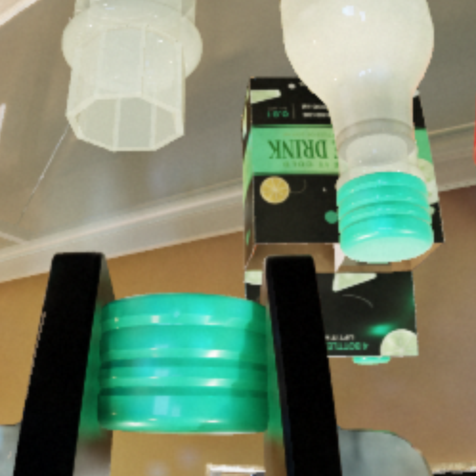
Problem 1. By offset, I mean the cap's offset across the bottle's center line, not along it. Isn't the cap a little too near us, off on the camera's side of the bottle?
Yes

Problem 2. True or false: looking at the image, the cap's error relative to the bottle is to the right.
True
